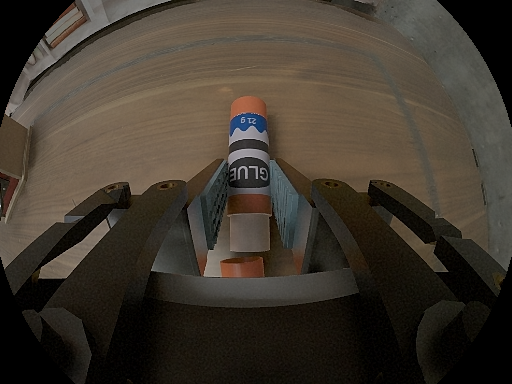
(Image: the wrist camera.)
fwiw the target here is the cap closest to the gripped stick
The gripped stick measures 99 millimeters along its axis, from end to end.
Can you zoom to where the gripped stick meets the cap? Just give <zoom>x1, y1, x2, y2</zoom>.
<zoom>160, 160, 320, 320</zoom>
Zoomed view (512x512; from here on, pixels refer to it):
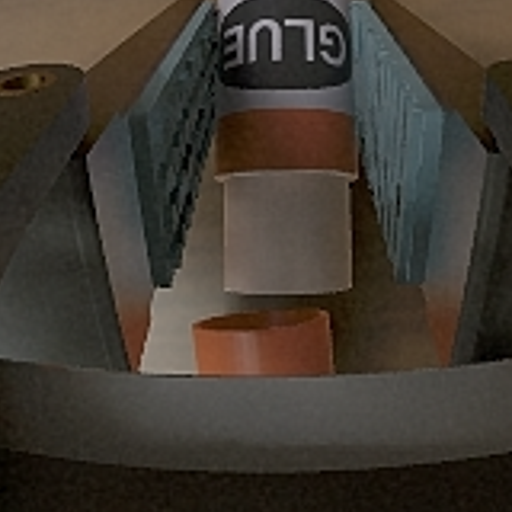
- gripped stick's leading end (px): (288,288)
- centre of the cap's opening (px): (260,319)
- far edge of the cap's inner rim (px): (260,311)
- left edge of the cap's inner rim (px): (198,323)
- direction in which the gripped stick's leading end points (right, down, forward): [0.02, 0.97, -0.23]
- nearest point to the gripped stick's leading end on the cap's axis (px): (257,288)
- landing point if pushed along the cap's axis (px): (291,320)
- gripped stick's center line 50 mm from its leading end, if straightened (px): (264,25)
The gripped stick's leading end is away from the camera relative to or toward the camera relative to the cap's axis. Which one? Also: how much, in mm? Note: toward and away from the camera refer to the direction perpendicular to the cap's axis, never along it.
Unclear from this view: probably between 10 mm toward and 8 mm away. I'd look again from closer, or from another side.
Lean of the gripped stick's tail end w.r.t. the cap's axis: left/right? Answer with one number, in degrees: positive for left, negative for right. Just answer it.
-5
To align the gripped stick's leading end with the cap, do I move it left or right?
left
